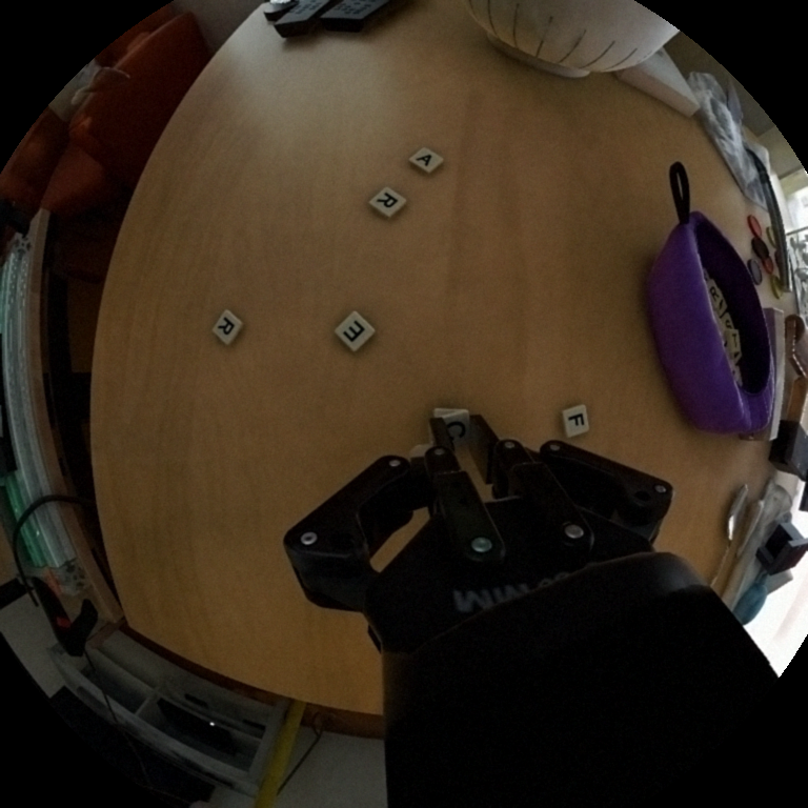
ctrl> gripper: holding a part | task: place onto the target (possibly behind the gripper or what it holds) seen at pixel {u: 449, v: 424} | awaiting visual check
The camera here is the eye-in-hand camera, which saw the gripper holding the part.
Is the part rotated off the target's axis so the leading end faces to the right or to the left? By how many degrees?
Unclear from this view: somewhere between 14° left and 22° right. A closer look or another angle would help.
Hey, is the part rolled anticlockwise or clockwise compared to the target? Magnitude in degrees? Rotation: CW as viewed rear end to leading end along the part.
Anticlockwise, 17°
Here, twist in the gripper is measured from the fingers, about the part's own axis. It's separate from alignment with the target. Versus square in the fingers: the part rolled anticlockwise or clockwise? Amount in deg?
Anticlockwise, 11°
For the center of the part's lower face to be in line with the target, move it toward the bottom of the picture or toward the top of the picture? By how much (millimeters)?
Down, 0.1 mm
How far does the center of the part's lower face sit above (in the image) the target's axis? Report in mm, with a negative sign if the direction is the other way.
0.1
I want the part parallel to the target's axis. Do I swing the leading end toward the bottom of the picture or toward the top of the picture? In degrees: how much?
Hard to tell from this view: probably between 5° down and 41° down. A closer look or another angle would help.
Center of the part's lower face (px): (453, 428)
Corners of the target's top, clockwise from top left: (434, 408), (465, 409), (463, 440), (432, 440)
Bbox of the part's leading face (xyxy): [433, 408, 473, 448]
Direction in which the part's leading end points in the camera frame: [-0.04, -0.25, 0.97]
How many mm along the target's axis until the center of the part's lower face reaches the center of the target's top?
Unclear when looking along the axis: about 4 to 24 mm. A side view would help.
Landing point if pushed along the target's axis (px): (449, 424)
